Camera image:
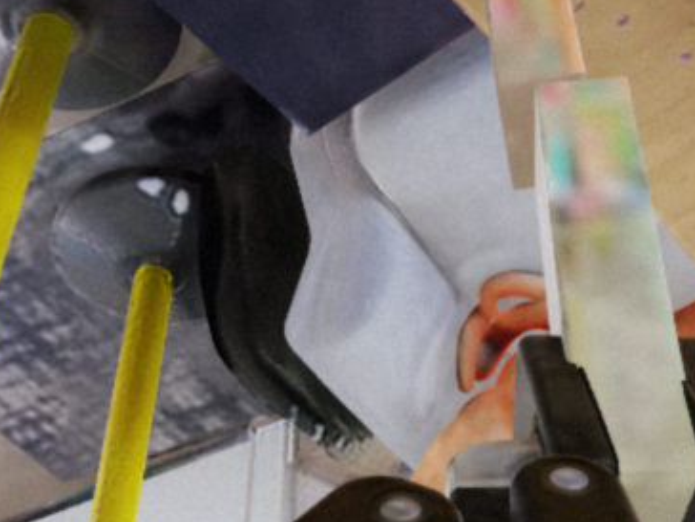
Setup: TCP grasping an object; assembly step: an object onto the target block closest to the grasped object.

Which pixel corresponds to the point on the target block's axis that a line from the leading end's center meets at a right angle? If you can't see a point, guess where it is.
(548, 142)
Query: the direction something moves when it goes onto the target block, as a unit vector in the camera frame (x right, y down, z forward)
[0.01, -0.75, 0.66]
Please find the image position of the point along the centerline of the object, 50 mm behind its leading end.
(614, 366)
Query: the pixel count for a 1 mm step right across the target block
5.8
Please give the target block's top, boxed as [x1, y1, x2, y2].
[494, 70, 596, 193]
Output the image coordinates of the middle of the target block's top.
(547, 135)
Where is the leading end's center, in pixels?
(578, 135)
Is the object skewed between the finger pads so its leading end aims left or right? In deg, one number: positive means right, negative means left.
1
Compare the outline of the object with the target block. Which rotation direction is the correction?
Counterclockwise
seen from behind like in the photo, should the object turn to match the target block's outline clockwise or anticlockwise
anticlockwise
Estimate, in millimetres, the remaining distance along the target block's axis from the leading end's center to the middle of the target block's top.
2.1 mm
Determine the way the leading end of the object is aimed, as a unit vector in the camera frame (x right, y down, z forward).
[0.03, -0.76, 0.65]
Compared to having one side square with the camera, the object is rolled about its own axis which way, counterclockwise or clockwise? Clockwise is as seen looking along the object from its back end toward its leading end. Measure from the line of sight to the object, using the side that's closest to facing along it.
clockwise
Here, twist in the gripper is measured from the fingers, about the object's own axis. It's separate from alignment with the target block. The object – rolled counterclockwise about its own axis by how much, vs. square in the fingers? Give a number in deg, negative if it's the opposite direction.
7
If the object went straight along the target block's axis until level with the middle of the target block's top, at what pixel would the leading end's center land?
(577, 127)
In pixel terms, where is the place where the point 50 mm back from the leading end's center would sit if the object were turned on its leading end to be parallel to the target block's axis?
(620, 364)
